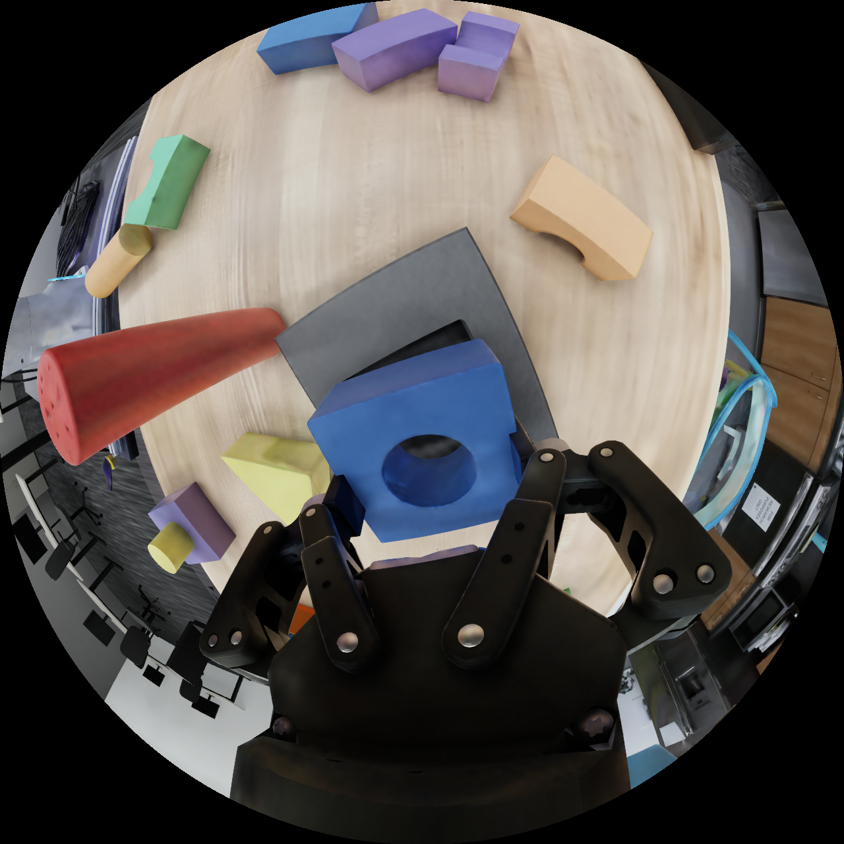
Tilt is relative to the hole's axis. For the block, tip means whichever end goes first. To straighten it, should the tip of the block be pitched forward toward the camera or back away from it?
The tip should be pitched back away from the camera.
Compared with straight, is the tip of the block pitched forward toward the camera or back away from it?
The tip is pitched forward toward the camera.
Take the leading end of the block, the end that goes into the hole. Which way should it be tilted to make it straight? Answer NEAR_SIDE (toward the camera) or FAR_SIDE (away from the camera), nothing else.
FAR_SIDE
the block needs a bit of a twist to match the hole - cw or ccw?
ccw
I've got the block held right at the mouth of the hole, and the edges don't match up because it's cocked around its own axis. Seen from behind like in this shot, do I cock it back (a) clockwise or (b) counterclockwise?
b
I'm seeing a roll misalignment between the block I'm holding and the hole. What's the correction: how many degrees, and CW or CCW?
9° CCW
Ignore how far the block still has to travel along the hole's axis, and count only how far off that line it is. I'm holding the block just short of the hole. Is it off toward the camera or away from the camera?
It's off away from the camera.
